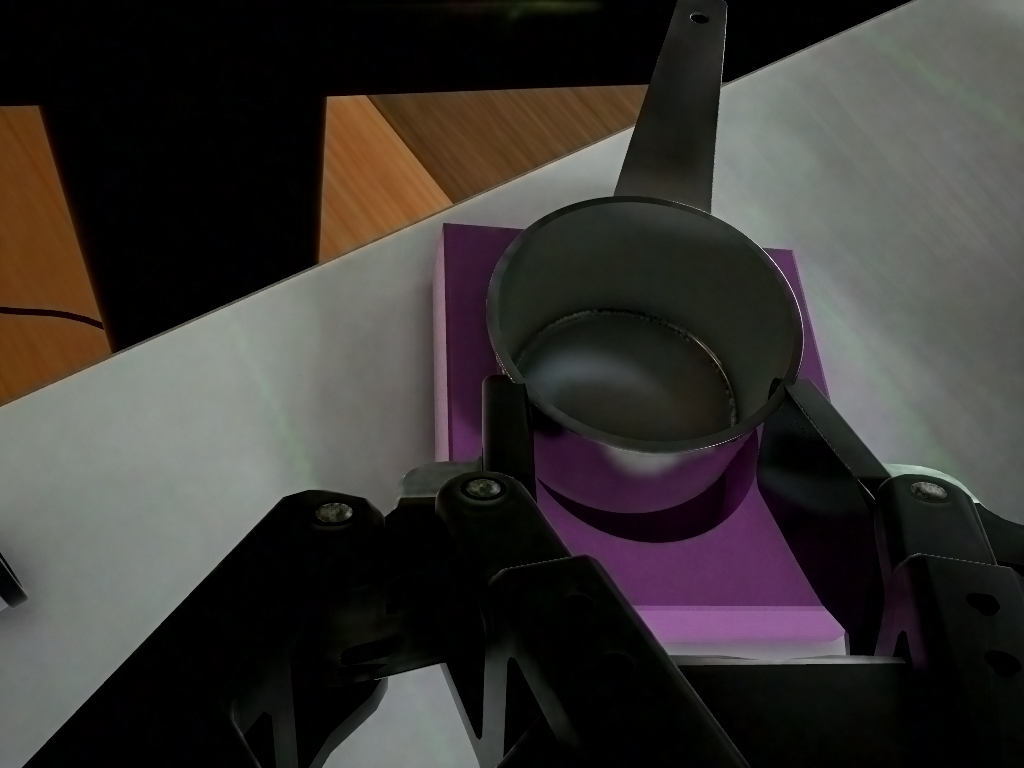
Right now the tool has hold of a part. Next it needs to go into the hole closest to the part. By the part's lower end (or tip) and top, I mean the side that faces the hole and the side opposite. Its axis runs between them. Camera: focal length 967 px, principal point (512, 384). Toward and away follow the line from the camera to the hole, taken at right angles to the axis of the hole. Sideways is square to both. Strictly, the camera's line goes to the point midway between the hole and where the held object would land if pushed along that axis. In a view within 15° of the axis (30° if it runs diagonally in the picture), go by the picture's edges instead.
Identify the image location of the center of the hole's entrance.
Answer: (638, 423)

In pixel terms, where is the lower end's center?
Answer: (619, 406)

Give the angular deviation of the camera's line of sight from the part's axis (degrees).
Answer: 33 degrees

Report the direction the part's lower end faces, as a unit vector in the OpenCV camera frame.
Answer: [-0.05, 0.55, 0.84]

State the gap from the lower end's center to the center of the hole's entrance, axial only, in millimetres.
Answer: 8.1 mm

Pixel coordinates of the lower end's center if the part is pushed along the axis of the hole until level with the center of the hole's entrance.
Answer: (608, 425)

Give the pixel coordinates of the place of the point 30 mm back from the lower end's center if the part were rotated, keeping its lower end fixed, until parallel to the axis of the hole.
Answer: (667, 322)

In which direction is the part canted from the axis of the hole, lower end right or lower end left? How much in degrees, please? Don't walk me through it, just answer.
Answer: right, 8 degrees

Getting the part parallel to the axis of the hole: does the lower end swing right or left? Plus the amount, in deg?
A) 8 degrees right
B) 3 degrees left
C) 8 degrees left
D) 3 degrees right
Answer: C

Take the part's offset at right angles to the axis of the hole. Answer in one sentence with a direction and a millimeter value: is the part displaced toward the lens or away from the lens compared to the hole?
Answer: It is displaced 4.3 mm toward the lens.

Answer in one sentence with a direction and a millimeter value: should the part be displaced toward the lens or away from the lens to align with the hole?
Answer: It should be displaced 4.3 mm away from the lens.
